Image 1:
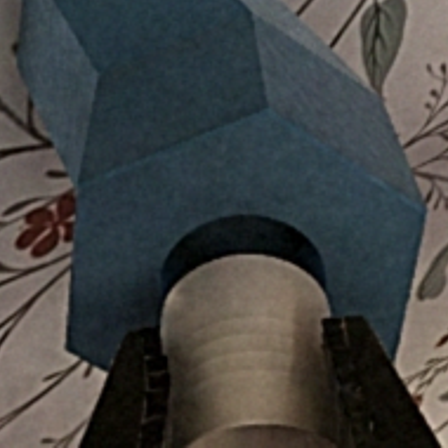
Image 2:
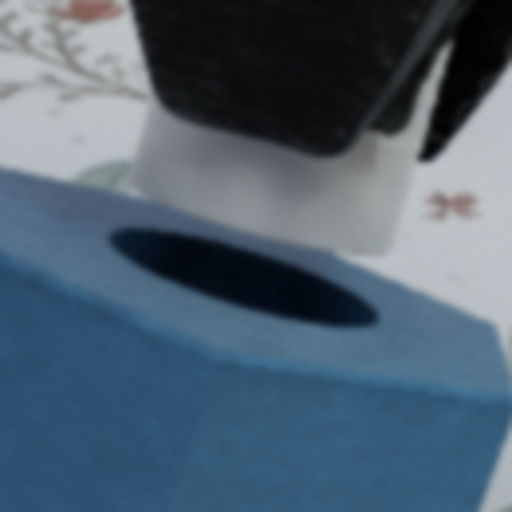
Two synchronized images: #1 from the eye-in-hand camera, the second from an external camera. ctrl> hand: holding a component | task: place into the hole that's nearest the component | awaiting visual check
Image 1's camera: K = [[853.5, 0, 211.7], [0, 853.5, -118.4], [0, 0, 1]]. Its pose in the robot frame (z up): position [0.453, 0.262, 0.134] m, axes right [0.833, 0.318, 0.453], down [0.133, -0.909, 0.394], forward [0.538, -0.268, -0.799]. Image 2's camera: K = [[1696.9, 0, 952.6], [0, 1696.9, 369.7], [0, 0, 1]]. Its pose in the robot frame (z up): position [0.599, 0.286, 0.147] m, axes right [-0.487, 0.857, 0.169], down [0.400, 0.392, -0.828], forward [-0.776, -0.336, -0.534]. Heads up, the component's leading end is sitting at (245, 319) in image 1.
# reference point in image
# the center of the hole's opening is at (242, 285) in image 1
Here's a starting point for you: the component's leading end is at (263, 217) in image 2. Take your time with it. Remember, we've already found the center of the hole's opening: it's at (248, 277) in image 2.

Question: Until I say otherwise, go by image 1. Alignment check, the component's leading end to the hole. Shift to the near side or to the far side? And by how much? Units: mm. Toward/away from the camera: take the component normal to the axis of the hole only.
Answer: 0 mm
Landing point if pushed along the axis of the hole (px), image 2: (243, 275)
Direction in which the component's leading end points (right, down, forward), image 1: [-0.02, -0.35, 0.94]
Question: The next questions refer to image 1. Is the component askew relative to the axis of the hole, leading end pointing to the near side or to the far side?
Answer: Near side
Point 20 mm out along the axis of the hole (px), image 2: (330, 37)
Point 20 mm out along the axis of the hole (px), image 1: (255, 433)
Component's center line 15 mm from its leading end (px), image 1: (254, 442)
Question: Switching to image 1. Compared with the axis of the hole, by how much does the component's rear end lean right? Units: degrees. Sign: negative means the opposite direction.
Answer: -1
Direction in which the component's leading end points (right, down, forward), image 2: [-0.31, 0.94, 0.12]
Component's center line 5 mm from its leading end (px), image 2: (280, 156)
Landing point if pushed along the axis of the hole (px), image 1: (242, 287)
